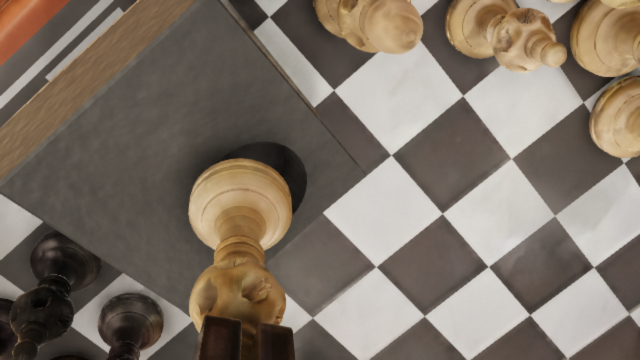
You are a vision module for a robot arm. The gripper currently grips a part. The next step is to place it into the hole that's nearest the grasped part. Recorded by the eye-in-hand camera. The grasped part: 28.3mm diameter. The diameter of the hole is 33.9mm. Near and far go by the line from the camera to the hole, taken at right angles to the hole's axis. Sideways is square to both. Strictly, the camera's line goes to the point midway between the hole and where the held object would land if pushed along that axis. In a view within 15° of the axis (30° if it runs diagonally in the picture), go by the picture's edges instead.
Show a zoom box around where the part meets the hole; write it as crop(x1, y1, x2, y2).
crop(80, 0, 440, 360)
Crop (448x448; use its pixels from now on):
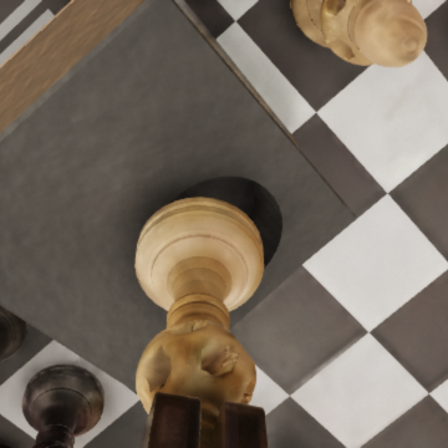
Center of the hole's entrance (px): (218, 239)
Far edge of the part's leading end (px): (227, 295)
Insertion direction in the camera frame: [-0.41, -0.48, 0.77]
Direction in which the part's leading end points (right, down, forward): [-0.09, -0.50, 0.86]
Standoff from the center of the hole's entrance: 9.1 mm
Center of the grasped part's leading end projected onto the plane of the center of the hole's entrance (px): (188, 230)
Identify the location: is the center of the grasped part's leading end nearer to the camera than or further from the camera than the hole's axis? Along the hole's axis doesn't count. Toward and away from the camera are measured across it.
Nearer
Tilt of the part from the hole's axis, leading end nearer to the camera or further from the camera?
Further
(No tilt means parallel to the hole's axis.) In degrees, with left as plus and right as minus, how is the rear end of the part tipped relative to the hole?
+16.8°
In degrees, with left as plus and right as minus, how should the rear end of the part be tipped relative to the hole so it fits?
-16.8°
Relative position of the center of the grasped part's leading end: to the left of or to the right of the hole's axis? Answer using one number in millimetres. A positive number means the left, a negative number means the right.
4.9
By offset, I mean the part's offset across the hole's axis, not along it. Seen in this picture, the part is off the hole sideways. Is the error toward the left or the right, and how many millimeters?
Toward the left, 4.9 mm
